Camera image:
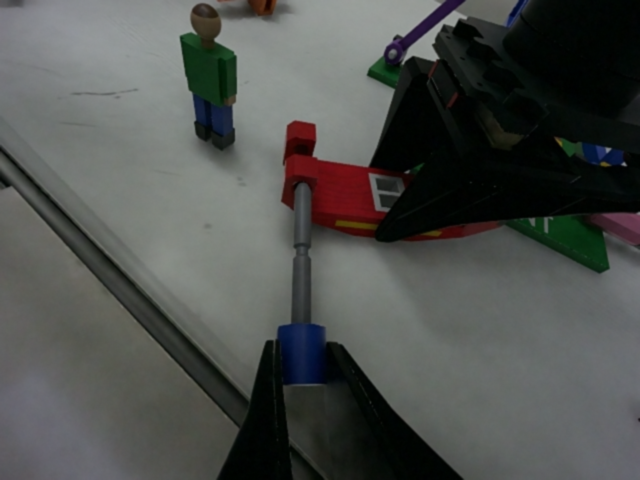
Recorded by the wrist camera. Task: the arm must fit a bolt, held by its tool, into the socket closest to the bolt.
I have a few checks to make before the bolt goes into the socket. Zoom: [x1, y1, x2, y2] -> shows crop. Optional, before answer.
[220, 120, 360, 260]
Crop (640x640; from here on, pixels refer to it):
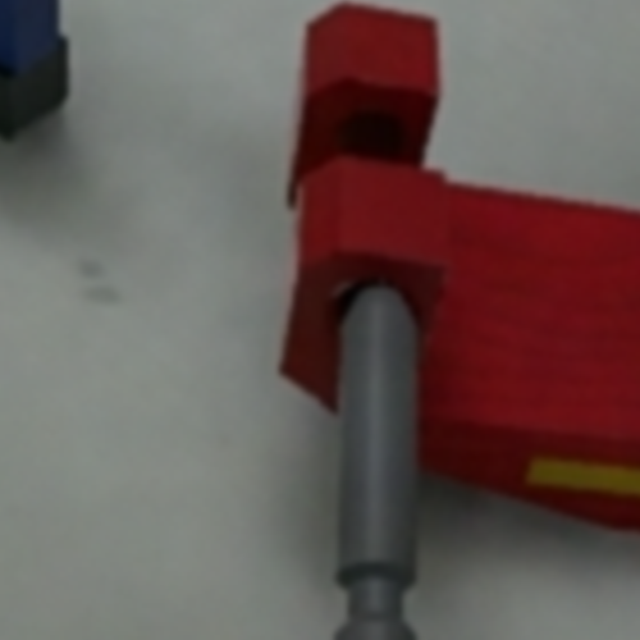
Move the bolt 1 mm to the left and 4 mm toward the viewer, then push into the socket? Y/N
No. That move goes the wrong way. Tilt the bolt's tail end 5° toward the viewer, pivoting on its leading end. Move the bolt 1 mm to the left and 4 mm away from the viewer. Then guide it straight in.
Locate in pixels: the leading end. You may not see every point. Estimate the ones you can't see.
(379, 299)
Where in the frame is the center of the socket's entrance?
(370, 143)
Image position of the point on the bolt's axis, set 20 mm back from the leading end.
(377, 455)
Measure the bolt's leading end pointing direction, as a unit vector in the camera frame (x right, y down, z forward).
[-0.02, -0.88, 0.47]
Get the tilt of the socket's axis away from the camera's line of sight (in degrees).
40°
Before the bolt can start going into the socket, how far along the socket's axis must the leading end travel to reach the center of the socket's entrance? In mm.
30 mm
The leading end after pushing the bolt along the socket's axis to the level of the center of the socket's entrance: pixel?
(377, 119)
